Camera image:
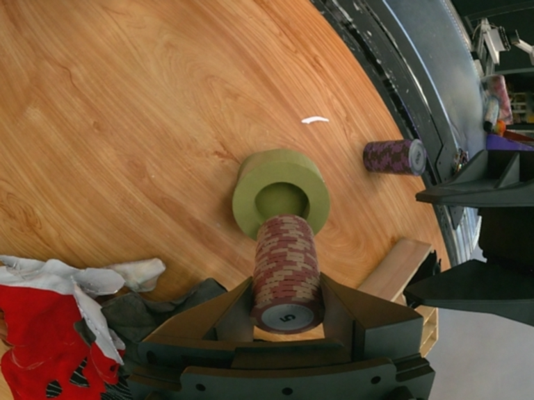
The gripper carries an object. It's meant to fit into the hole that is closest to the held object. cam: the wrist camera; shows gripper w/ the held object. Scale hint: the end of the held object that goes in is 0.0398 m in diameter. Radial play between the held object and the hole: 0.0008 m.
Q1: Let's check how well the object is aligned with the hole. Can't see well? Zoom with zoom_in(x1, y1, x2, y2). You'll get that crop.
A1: zoom_in(200, 160, 390, 350)
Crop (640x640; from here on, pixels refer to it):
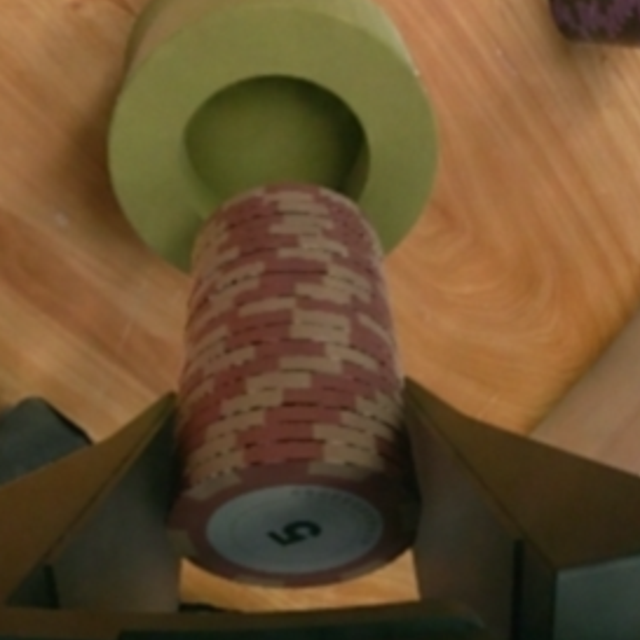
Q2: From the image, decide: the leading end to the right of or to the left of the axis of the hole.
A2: right
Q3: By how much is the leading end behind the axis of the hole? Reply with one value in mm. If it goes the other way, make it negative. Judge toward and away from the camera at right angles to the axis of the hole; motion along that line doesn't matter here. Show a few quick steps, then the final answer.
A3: Leading end at (287, 259), hole at (274, 164)
Gap along the axis ≈ 10.9 mm
Pushed straight in, it lands at (286, 230)
Its miss has a component of 66.5 px away from the viewer
Scale that way ≈ 3.96 px/mm
Offset = 66.5 / 3.96 = 16.8 mm
Final answer: 16.8
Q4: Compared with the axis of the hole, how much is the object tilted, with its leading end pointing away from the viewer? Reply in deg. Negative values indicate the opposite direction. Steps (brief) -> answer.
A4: If it were straight, the object would be seen about 35° from end-on
It's seen about 40° from end-on
Its rear end leans 40 - 35 = 5° away from the viewer, so its leading end points toward the viewer
Final answer: -5
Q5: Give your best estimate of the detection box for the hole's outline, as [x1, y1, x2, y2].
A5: [177, 74, 370, 245]
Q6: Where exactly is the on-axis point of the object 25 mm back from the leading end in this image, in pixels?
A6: (290, 344)
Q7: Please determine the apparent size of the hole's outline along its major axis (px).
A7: 193 px
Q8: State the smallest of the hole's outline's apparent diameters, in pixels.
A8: 171 px
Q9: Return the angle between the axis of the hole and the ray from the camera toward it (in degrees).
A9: 28 degrees
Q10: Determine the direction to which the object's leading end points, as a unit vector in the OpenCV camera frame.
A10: [0.04, -0.52, 0.86]
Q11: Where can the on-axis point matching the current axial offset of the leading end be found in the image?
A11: (274, 190)
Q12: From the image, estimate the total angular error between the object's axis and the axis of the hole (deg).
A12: 5 degrees
